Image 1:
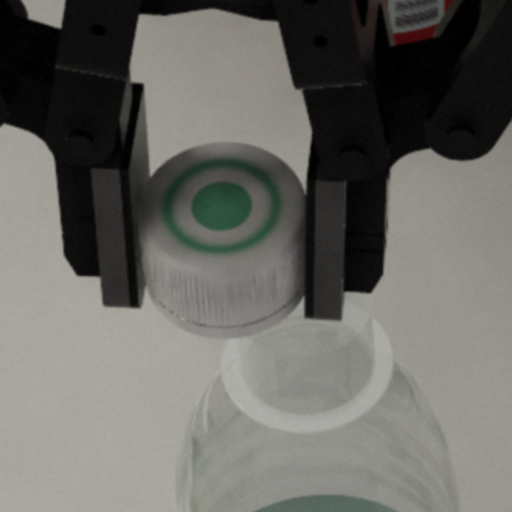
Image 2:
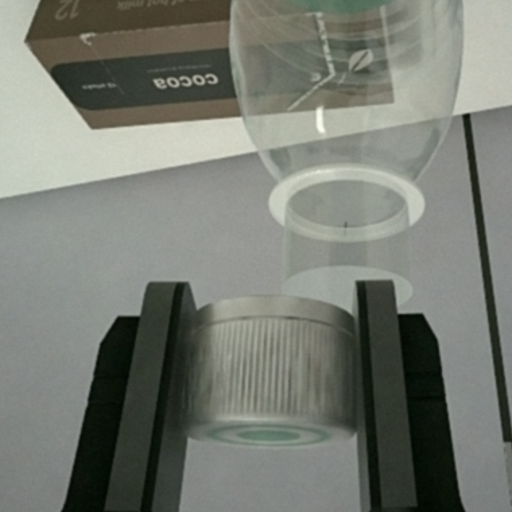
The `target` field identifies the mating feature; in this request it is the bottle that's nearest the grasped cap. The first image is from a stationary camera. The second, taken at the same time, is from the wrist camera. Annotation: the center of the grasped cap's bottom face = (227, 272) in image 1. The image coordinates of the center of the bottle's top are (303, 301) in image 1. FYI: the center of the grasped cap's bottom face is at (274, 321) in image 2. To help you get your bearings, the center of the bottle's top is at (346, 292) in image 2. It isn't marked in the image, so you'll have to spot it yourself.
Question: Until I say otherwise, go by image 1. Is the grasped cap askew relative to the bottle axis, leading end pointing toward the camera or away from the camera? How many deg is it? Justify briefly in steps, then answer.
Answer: Leading end at (227, 272)
10 mm back along its center line: (224, 238)
If it were straight, that would be at (224, 237)
The difference has a component of 1.2 px toward the camera
At about 4.37 px/mm, that's 1.2 / 4.37 = 0.3 mm
Its rear end leans asin(0.3 / 10) = 2° that way, so its leading end points away from the camera
=> Away, 2 deg

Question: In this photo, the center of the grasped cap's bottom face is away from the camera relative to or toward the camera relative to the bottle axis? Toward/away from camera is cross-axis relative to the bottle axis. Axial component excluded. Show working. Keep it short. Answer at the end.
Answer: Image 1: leading end at (227, 272), bottle at (303, 301)
Image 2: leading end at (274, 321), bottle at (346, 292)
Let g be the gap along the axis, d the offset away from image 1's camera, and s the offset to the right in image 1
s ≈ -13.2 mm
In image 1 it looks 6.2 mm out along the axis: 0.61 g + 0.79 d + 0.01 s = 6.2
In image 2 it looks 5.2 mm out along the axis: 0.93 g - 0.36 d - 0.04 s = 5.2
Solving: g = 6.3 mm, d = 3.2 mm
=> Away

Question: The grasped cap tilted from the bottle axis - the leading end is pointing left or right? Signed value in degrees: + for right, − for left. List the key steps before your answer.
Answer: Leading end at (227, 272)
10 mm back along its center line: (224, 238)
If it were straight, that would be at (224, 237)
The difference has a component of 0.0 px left
At about 5.6 px/mm, that's 0.0 / 5.6 = 0.0 mm
Its rear end leans asin(0.0 / 10) = 0° that way
=> 0
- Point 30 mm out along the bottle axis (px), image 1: (297, 196)
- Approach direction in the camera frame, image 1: [0.07, 0.57, 0.82]
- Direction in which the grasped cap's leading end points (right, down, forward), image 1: [0.07, 0.55, 0.83]
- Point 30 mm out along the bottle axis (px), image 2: (348, 464)
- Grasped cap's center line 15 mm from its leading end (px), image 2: (270, 407)
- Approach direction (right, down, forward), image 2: [0.01, -0.82, 0.58]
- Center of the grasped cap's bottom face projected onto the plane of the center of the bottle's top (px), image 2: (276, 289)
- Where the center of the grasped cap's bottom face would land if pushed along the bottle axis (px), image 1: (229, 293)
